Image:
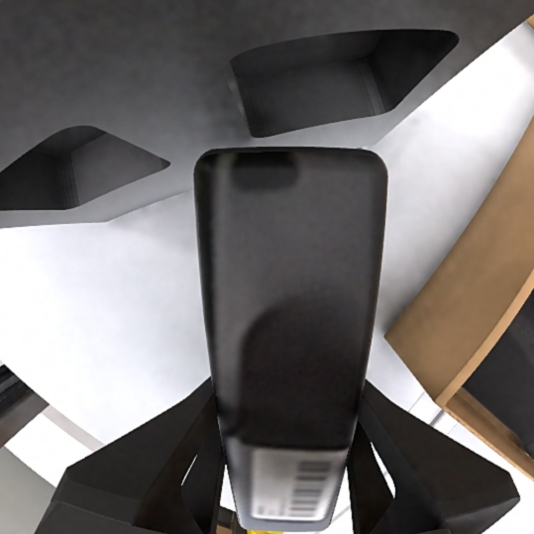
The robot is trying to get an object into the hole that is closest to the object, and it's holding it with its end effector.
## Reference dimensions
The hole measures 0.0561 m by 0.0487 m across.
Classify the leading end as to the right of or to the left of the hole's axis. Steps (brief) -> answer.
Leading end at x=289, y=153, hole at x=335, y=91
Gap along the axis ≈ 11.0 mm
Pushed straight in, it lands at x=279, y=118
Its miss has a component of 61.0 px to the left
Scale that way ≈ 3.71 px/mm
Offset = 61.0 / 3.71 = 16.4 mm
Answer: left

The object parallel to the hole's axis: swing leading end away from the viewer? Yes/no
yes

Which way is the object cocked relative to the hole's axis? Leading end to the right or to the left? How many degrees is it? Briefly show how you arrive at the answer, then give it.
Leading end at x=289, y=153
50 mm back along its center line: x=289, y=315
If it were straight, that would be at x=330, y=320
The difference has a component of 41.6 px to the left
At about 3.19 px/mm, that's 41.6 / 3.19 = 13.0 mm
Its back end leans asin(13.0 / 50) = 15° that way, so its leading end points to the right
Answer: 15° right

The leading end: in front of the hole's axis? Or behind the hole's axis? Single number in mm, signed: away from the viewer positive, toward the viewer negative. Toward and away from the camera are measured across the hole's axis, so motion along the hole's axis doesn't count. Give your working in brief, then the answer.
Leading end at x=289, y=153, hole at x=335, y=91
Gap along the axis ≈ 11.0 mm
Pushed straight in, it lands at x=279, y=118
Its miss has a component of 12.5 px away from the viewer
Scale that way ≈ 1.25 px/mm
Offset = 12.5 / 1.25 = 10.0 mm
Answer: 10.0

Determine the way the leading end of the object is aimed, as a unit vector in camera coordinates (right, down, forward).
[-0.01, -0.93, -0.36]
